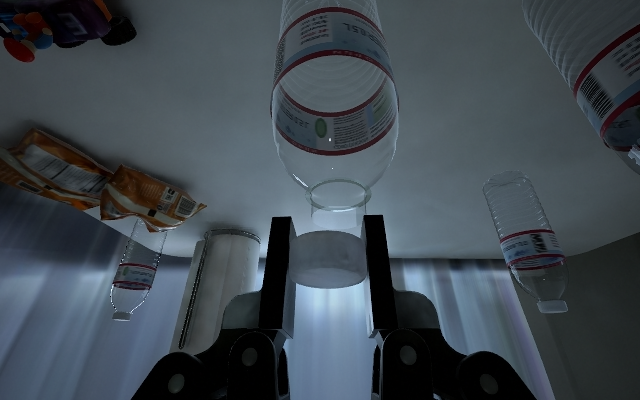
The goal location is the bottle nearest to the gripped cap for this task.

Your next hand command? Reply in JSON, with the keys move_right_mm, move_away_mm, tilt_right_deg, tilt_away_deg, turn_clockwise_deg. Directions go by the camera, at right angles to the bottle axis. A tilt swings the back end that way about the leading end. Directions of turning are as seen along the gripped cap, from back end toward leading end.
{"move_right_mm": 4.5, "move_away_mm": 4.5, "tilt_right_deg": 0, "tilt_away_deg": 4, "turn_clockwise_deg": 0}
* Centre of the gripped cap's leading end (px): [327, 247]
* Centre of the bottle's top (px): [338, 218]
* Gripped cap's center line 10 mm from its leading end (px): [327, 274]
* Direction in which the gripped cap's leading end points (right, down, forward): [0.02, -0.83, 0.55]
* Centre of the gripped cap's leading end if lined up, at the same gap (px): [339, 251]
